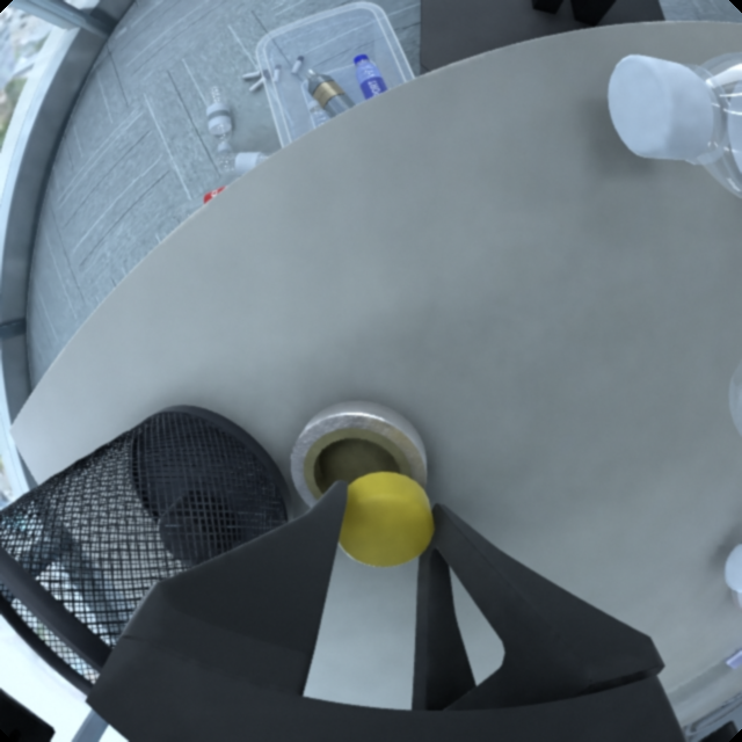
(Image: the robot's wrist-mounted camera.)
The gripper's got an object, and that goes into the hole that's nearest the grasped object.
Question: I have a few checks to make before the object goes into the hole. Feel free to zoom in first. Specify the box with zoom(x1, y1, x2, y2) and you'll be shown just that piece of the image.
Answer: zoom(220, 340, 500, 620)
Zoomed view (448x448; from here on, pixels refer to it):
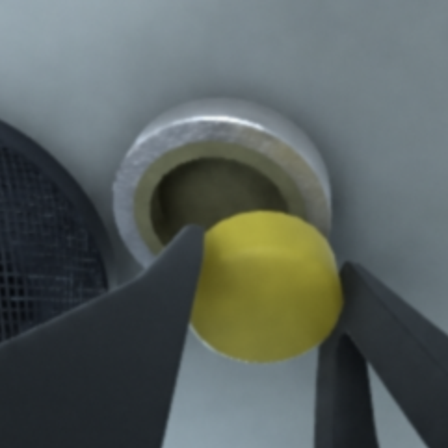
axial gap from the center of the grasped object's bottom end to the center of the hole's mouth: 11 mm
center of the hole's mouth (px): (218, 219)
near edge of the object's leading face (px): (275, 211)
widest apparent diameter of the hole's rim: 142 px
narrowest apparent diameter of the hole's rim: 115 px
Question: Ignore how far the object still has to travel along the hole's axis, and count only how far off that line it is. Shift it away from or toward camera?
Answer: Toward
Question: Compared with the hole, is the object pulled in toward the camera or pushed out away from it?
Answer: Pushed out
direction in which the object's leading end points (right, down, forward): [0.02, -0.22, 0.98]
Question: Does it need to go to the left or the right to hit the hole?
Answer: left
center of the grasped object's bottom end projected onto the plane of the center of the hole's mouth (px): (266, 241)
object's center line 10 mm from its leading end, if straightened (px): (258, 306)
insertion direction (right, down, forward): [0.11, -0.28, 0.95]
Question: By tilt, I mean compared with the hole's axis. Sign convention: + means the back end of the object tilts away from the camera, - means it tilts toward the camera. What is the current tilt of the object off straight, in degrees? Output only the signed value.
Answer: -4
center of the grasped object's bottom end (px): (262, 273)
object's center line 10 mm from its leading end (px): (263, 304)
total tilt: 6 degrees
